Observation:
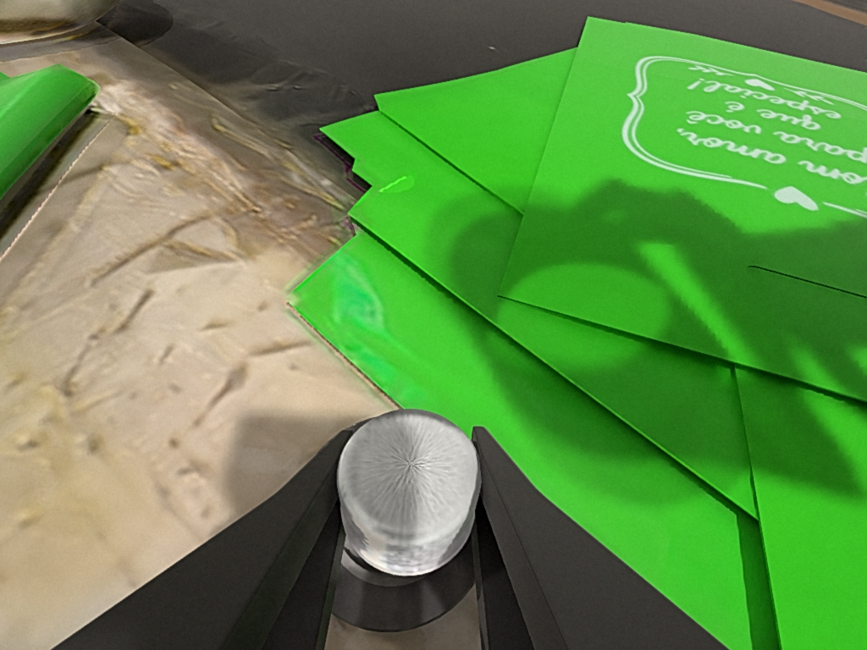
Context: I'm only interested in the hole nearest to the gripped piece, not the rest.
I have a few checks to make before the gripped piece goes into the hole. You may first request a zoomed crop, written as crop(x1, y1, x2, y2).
crop(260, 350, 560, 650)
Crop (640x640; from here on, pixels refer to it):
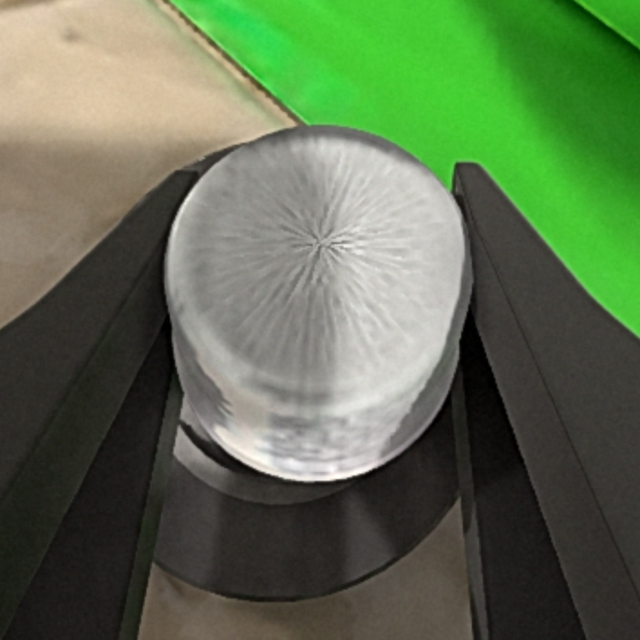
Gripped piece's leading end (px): [318, 325]
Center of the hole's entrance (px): [286, 336]
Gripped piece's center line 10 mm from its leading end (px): [319, 281]
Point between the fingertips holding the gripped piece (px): [325, 204]
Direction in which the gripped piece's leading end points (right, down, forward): [-0.05, 0.73, 0.68]
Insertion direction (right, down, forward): [-0.06, 0.58, 0.81]

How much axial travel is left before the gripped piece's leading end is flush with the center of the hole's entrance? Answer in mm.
Can't tell exactly from nearly end-on: about 13 to 27 mm. A look from the side would settle it.
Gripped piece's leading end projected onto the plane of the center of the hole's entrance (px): [315, 360]
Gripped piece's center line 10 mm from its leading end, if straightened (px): [320, 301]

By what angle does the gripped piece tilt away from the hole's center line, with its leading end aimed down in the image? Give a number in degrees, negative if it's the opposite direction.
+12

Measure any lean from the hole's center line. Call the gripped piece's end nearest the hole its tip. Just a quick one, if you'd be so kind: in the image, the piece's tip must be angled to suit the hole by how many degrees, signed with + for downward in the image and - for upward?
-12°

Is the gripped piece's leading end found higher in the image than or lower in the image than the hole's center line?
Lower

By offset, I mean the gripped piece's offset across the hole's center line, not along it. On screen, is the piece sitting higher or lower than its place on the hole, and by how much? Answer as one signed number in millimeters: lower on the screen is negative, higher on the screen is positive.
-2.7 mm
